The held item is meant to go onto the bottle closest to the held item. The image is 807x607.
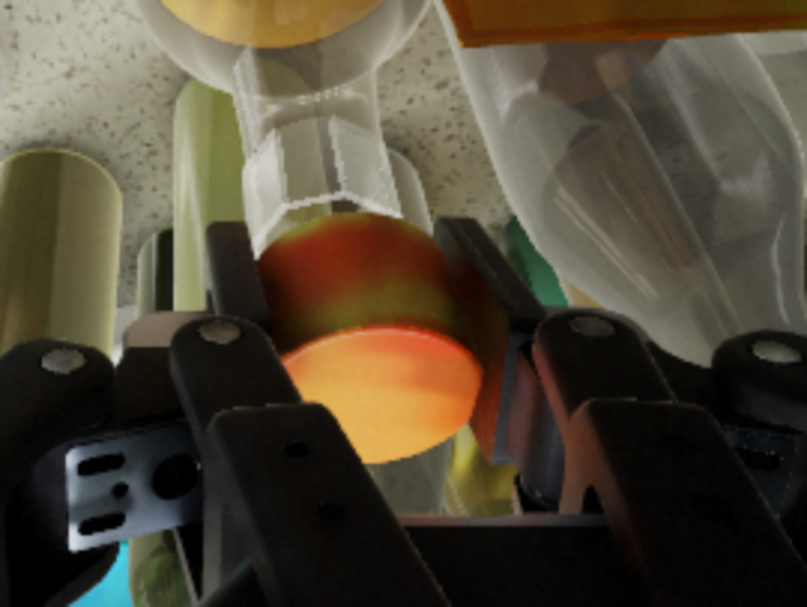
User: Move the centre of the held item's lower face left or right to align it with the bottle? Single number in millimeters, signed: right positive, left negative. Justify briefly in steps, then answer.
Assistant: Leading end at (345, 281), bottle at (328, 252)
Gap along the axis ≈ 4.8 mm
Pushed straight on, it lands at (342, 260)
Its miss has a component of 11.9 px right
Scale that way ≈ 6.48 px/mm
Offset = 11.9 / 6.48 = 1.8 mm
So: -1.8
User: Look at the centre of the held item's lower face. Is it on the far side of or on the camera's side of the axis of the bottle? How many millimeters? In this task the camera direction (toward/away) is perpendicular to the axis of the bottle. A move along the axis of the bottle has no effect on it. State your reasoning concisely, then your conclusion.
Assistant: Leading end at (345, 281), bottle at (328, 252)
Gap along the axis ≈ 4.8 mm
Pushed straight on, it lands at (342, 260)
Its miss has a component of 9.2 px away from the camera
Scale that way ≈ 4.57 px/mm
Offset = 9.2 / 4.57 = 2.0 mm
So: 2.0 mm to the far side
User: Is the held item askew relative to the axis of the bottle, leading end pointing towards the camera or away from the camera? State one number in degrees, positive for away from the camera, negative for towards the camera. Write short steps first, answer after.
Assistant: Leading end at (345, 281)
20 mm back along its center line: (366, 386)
If it were straight, that would be at (363, 384)
The difference has a component of 2.2 px away from the camera
At about 4.57 px/mm, that's 2.2 / 4.57 = 0.5 mm
Its tail end leans asin(0.5 / 20) = 1° that way, so its leading end points towards the camera
So: -1
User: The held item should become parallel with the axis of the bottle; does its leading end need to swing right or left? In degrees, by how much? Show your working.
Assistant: Leading end at (345, 281)
20 mm back along its center line: (366, 386)
If it were straight, that would be at (363, 384)
The difference has a component of 2.9 px right
At about 7.3 px/mm, that's 2.9 / 7.3 = 0.4 mm
Its tail end leans asin(0.4 / 20) = 1° that way, so its leading end points left
So: 1° right
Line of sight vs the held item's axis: 47°
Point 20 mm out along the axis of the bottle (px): (344, 350)
